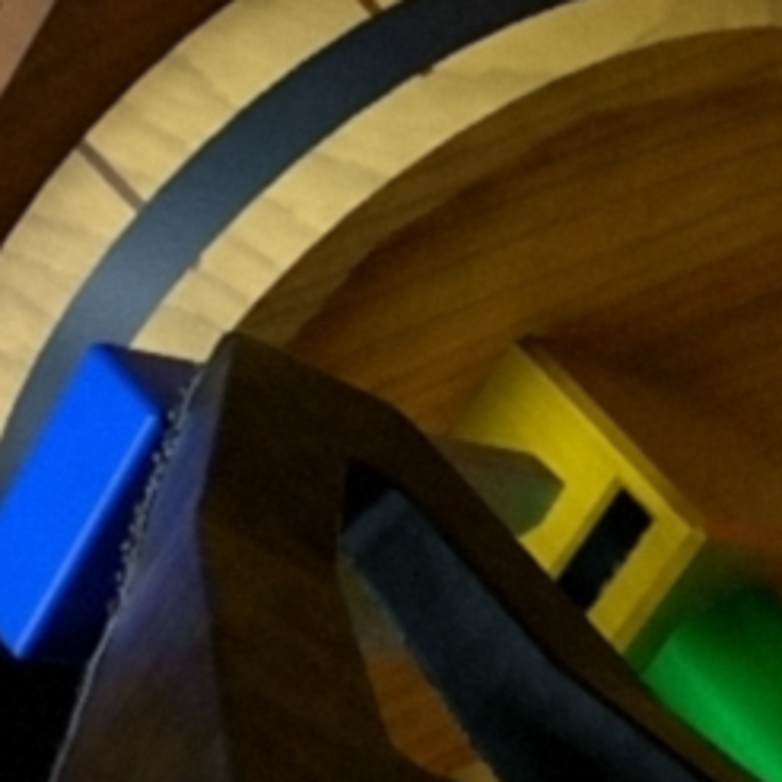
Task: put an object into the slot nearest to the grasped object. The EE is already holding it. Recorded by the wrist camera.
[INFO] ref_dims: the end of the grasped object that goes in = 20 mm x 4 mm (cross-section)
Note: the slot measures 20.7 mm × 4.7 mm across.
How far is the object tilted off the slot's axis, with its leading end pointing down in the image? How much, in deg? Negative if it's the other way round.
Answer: 0
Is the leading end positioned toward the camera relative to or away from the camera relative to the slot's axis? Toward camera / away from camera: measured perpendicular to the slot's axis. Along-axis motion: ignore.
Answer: toward
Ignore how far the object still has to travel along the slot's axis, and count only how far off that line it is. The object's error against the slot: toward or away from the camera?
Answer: Toward
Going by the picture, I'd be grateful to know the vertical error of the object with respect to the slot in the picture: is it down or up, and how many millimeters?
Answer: Up, 2 mm
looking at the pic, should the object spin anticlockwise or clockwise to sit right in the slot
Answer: clockwise
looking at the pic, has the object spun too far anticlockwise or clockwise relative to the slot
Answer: anticlockwise
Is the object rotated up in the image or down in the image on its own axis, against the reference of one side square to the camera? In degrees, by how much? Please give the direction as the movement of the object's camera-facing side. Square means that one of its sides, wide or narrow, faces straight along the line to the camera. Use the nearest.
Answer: 31 deg down
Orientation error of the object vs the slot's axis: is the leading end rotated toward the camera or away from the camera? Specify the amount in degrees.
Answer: 0 deg
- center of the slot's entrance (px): x=571, y=587
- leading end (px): x=507, y=561
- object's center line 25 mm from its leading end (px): x=307, y=534
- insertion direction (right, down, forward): [0.57, 0.10, 0.82]
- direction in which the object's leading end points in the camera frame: [0.56, 0.10, 0.82]
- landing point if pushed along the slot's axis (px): x=611, y=574
